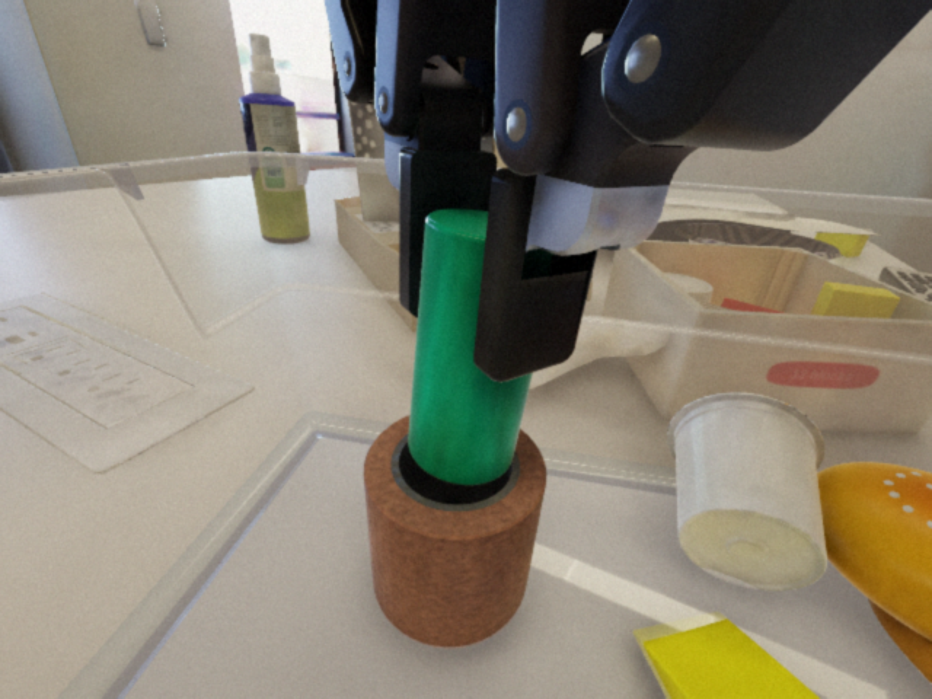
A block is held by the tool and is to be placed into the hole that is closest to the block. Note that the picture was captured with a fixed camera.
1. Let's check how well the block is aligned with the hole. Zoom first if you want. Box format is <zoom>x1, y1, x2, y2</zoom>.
<zoom>370, 340, 570, 540</zoom>
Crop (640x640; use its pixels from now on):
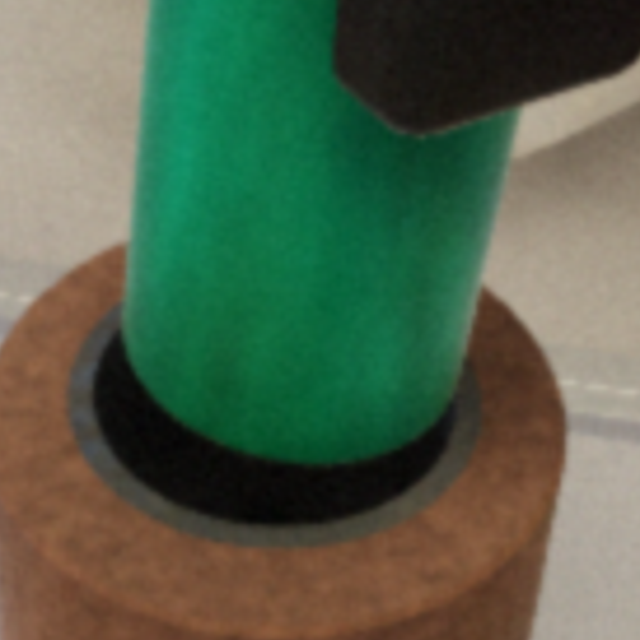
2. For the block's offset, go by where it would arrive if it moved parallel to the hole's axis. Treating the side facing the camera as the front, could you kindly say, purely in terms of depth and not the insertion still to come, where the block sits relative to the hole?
Behind it
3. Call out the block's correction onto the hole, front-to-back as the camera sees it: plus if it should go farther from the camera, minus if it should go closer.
-1.8 mm
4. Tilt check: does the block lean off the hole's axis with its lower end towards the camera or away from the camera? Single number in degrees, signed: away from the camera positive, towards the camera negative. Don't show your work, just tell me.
-1
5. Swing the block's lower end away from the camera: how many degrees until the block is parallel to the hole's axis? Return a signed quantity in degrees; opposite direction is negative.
1
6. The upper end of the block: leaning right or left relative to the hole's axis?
Right
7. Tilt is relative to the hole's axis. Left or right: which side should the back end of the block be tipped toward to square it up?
Left
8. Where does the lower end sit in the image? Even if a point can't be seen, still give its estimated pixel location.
[290, 344]
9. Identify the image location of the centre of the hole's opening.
[276, 384]
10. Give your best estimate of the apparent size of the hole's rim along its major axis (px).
364
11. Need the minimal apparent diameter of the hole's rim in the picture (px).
253
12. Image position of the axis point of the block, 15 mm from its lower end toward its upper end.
[316, 199]
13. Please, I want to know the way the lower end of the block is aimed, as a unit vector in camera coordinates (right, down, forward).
[-0.14, 0.88, 0.46]
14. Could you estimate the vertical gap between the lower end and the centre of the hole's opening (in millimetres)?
2.9
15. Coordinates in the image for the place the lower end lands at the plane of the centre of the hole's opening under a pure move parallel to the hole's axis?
[288, 370]
